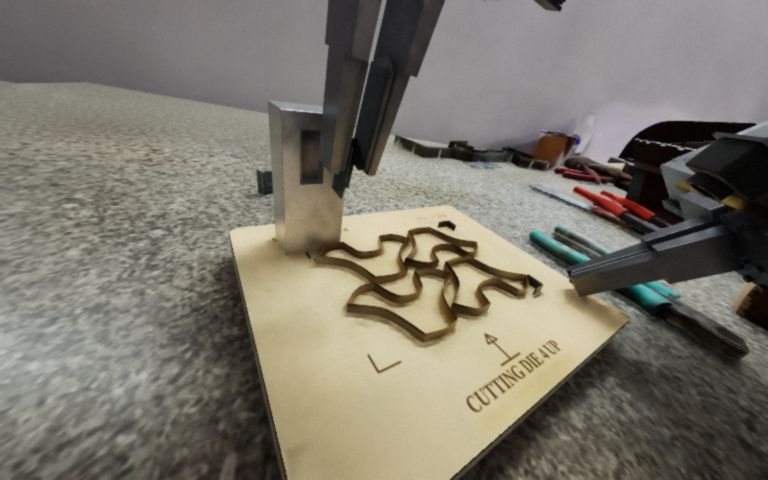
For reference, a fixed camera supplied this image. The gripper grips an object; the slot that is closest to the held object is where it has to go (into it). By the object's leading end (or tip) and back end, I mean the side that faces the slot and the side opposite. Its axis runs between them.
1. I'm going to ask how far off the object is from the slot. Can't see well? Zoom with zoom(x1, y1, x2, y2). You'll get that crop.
zoom(280, 80, 390, 190)
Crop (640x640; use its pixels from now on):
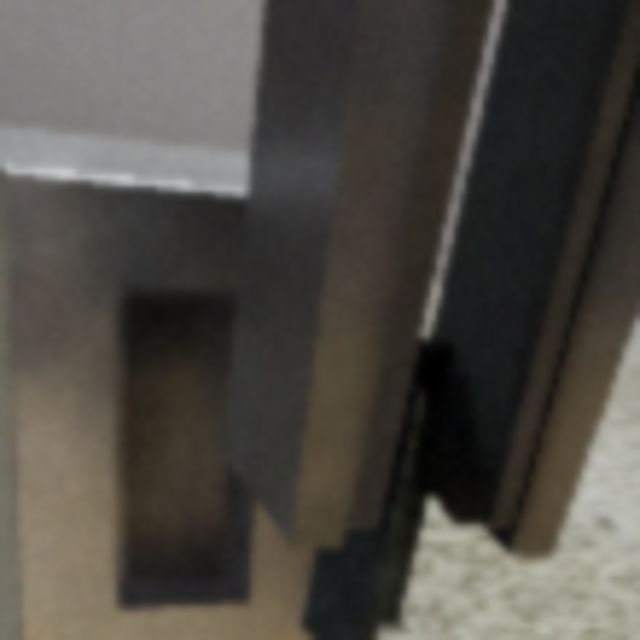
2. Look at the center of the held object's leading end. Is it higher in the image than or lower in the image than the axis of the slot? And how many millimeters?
2.2 mm higher
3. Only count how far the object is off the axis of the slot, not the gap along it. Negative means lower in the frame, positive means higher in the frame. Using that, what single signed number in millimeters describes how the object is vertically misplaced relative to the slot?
+2.2 mm
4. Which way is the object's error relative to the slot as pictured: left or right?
Right
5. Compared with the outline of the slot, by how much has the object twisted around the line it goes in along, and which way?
Clockwise, 4°.
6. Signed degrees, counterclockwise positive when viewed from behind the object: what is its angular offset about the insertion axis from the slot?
-4
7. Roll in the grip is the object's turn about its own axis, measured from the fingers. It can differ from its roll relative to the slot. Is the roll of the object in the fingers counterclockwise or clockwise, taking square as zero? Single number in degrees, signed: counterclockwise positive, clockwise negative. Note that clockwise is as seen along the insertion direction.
0
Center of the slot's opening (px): (189, 456)
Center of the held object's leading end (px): (375, 485)
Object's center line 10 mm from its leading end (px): (427, 539)
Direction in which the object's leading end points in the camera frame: [-0.50, -0.61, 0.62]
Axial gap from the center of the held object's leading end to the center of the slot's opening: 20.5 mm
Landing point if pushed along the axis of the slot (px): (277, 414)
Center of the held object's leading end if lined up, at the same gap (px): (279, 534)
